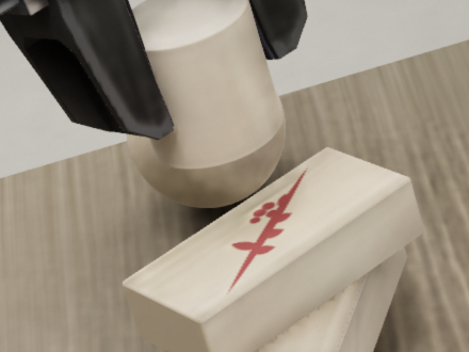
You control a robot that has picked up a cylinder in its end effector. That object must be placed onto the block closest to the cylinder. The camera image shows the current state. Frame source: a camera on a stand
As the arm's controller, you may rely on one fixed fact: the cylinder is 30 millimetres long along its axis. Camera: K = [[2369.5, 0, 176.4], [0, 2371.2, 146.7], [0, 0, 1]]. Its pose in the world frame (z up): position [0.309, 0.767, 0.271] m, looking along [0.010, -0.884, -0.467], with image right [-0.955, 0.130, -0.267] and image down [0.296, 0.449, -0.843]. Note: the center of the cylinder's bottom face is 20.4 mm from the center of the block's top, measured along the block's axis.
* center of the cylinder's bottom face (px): [218, 134]
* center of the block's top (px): [266, 229]
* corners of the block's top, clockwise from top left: [118, 282], [326, 145], [412, 176], [200, 321]
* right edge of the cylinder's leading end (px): [282, 114]
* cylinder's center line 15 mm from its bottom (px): [199, 74]
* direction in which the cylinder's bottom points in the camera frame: [0.27, 0.85, 0.46]
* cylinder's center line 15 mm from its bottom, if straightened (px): [200, 74]
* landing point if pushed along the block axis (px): [242, 211]

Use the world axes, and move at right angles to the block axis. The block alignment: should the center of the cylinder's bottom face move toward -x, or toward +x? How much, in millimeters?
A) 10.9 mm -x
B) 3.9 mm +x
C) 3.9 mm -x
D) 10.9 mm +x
C

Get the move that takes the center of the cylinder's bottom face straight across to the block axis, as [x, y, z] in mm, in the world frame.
[-3.9, 10.4, 0.0]

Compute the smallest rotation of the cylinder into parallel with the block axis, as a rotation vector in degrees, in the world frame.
[0, 0, 0]

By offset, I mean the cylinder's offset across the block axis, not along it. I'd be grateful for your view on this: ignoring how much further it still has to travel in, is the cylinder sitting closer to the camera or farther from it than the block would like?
farther

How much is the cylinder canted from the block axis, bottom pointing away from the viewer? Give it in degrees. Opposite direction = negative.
0
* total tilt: 0°
